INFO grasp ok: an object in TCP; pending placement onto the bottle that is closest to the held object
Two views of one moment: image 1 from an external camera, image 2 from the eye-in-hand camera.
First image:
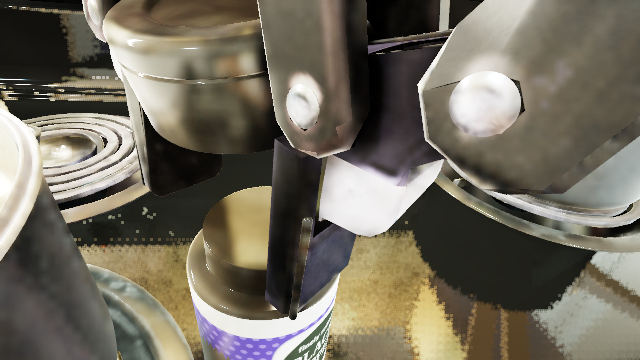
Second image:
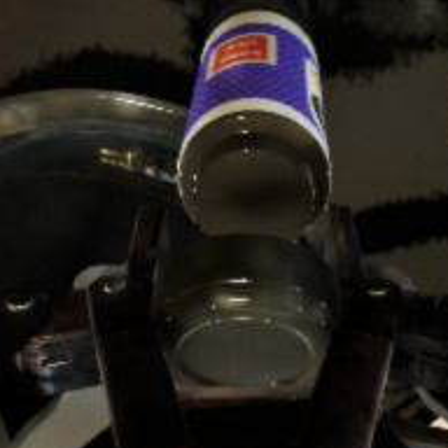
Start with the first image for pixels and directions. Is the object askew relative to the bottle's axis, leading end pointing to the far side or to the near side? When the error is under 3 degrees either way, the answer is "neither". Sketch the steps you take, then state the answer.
Leading end at [258, 87]
10 mm back along its center line: [247, 39]
If it were straight, that would be at [258, 36]
The difference has a component of 1.9 px to the near side
At about 1.08 px/mm, that's 1.9 / 1.08 = 1.8 mm
Its back end leans asin(1.8 / 10) = 10° that way, so its leading end points to the far side
Final answer: Far side

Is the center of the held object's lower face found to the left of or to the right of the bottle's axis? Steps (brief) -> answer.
Leading end at [258, 87], bottle at [267, 220]
Gap along the axis ≈ 37.7 mm
Pushed straight on, it lands at [259, 222]
Its miss has a component of 7.3 px left
Scale that way ≈ 3.69 px/mm
Offset = 7.3 / 3.69 = 2.0 mm
Final answer: Left

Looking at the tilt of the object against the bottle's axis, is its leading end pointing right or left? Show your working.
Leading end at [258, 87]
10 mm back along its center line: [247, 39]
If it were straight, that would be at [258, 36]
The difference has a component of 10.6 px left
At about 5.37 px/mm, that's 10.6 / 5.37 = 2.0 mm
Its back end leans asin(2.0 / 10) = 12° that way, so its leading end points right
Final answer: Right

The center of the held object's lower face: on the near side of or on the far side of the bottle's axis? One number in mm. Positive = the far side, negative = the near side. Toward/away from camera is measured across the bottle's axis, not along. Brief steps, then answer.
The first image: leading end at [258, 87], bottle at [267, 220]
The second image: leading end at [247, 293], bottle at [253, 205]
Let g be the gap along the axis, d the offset away from the first image's camera, and s the offset to the right in the first image
s ≈ -2.0 mm
In the first image it looks 27.8 mm out along the axis: 0.75 g + 0.66 d + 0.01 s = 27.8
In the second image it looks 20.8 mm out along the axis: 0.51 g - 0.55 d - 0.67 s = 20.8
Solving: g = 37.6 mm, d = -0.5 mm
Final answer: -0.5
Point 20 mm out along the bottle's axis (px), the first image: [267, 158]
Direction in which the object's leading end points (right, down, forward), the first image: [0.08, 0.70, 0.71]
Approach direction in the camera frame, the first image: [-0.09, 0.83, 0.55]
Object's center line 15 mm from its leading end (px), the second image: [245, 346]
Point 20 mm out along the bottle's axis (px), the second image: [251, 245]
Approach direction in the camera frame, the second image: [-0.03, -0.65, 0.76]
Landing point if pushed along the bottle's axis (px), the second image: [251, 211]

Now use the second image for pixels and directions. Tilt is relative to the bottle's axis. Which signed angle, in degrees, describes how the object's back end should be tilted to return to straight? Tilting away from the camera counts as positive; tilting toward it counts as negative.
-15°

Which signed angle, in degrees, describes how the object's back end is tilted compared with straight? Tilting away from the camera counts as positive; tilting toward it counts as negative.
+15°
